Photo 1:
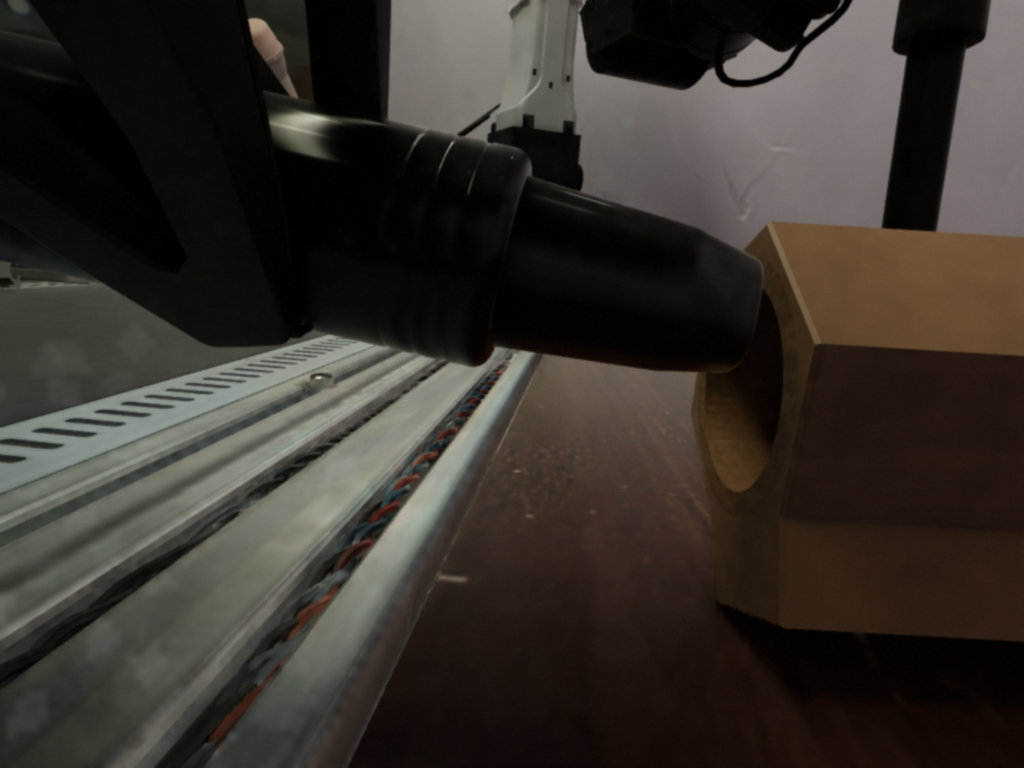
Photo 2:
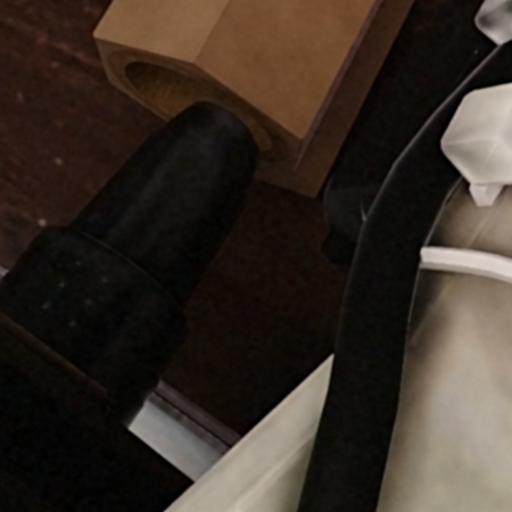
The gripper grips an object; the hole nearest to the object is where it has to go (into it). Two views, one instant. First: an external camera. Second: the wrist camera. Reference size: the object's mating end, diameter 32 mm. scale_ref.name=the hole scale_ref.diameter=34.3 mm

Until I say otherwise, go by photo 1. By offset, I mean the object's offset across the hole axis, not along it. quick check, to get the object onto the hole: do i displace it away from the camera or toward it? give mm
away from the camera, 13 mm

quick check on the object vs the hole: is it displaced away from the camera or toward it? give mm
toward the camera, 13 mm

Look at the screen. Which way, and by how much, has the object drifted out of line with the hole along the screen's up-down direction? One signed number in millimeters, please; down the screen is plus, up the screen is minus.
-11 mm

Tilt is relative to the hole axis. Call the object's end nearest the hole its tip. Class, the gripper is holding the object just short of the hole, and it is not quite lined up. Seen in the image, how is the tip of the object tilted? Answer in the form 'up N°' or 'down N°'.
down 10°

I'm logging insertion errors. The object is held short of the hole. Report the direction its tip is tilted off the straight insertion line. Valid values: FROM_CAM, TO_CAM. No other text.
TO_CAM

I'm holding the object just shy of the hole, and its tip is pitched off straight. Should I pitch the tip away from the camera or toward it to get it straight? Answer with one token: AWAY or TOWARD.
AWAY

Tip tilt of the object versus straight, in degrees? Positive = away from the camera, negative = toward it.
-4°
